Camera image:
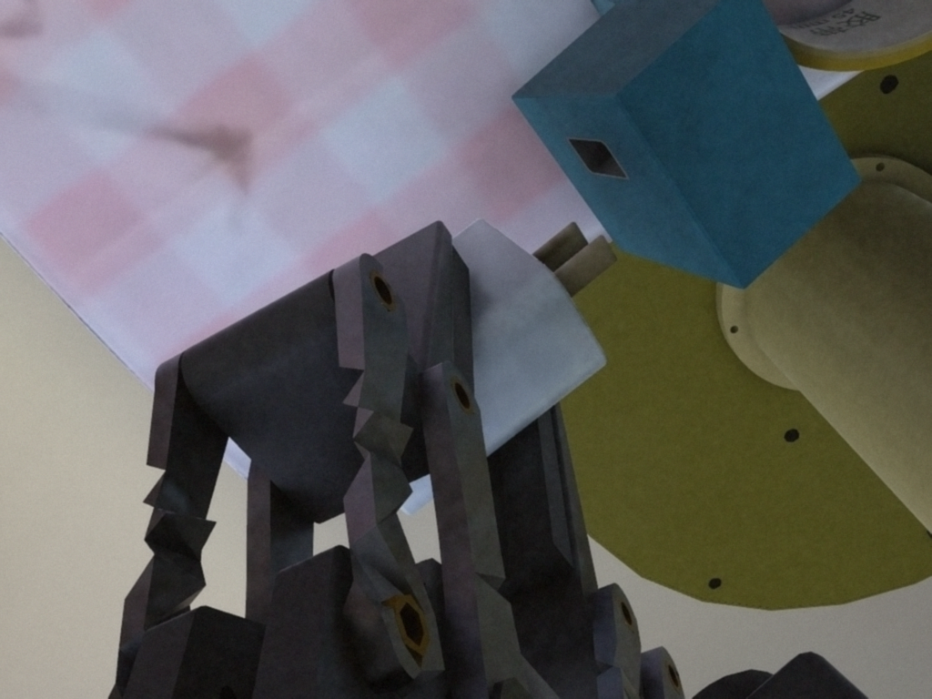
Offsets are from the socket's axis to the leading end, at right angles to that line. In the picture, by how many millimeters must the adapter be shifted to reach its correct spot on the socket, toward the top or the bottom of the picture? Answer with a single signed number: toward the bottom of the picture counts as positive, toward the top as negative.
-12.7 mm
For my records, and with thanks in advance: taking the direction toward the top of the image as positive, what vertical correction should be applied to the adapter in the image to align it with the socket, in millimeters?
+12.7 mm
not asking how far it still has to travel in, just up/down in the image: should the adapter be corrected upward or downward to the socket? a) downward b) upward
b
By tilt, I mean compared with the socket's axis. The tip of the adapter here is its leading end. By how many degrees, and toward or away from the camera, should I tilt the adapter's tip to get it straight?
2 degrees, away from the camera.
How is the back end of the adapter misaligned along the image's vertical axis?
Tilted up
